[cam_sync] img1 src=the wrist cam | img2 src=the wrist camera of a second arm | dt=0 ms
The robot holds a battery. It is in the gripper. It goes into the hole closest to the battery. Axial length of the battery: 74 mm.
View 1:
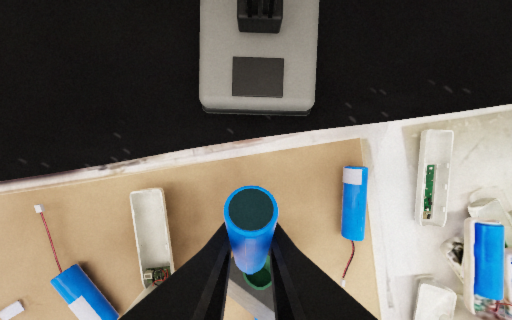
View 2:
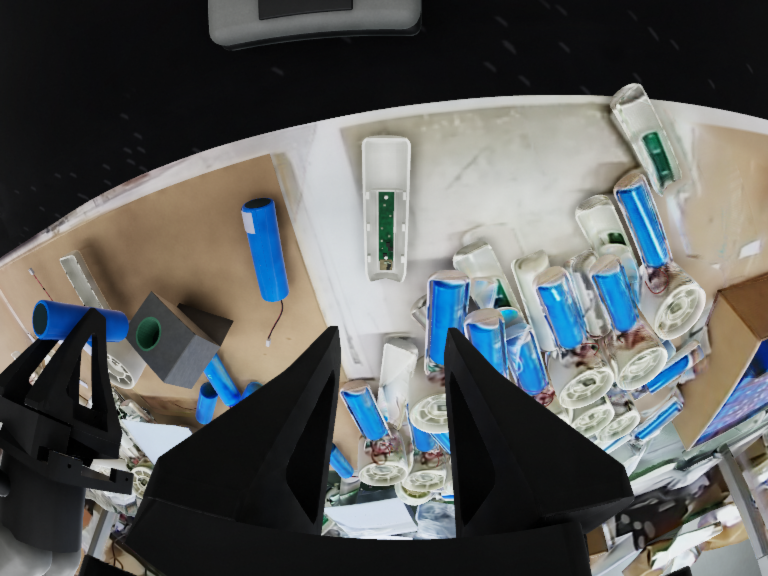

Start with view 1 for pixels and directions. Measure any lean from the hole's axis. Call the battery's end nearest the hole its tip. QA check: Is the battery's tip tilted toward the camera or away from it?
The tip is tilted 13° away from the camera.

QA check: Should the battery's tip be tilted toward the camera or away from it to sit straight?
The tip should be tilted 13° toward the camera.

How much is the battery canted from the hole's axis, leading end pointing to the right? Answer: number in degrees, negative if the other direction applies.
-1

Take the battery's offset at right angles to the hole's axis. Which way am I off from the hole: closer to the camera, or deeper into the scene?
Closer to the camera.

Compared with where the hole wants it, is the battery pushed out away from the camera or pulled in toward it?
Pulled in

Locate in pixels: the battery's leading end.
(250, 256)

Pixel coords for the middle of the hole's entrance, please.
(259, 269)

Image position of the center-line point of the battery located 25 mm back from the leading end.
(250, 245)

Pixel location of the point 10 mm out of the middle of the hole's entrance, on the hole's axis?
(260, 263)

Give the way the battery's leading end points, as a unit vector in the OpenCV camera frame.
[-0.03, 0.64, 0.76]

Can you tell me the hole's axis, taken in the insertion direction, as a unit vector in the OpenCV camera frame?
[-0.03, 0.80, 0.59]

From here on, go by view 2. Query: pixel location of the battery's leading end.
(119, 326)

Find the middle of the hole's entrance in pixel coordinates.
(148, 333)

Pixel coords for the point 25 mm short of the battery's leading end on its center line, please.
(95, 324)

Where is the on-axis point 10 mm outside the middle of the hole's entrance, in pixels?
(140, 330)

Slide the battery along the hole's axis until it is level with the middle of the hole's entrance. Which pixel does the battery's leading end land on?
(140, 336)

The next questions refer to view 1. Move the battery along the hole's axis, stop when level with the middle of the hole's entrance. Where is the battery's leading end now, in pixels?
(250, 273)
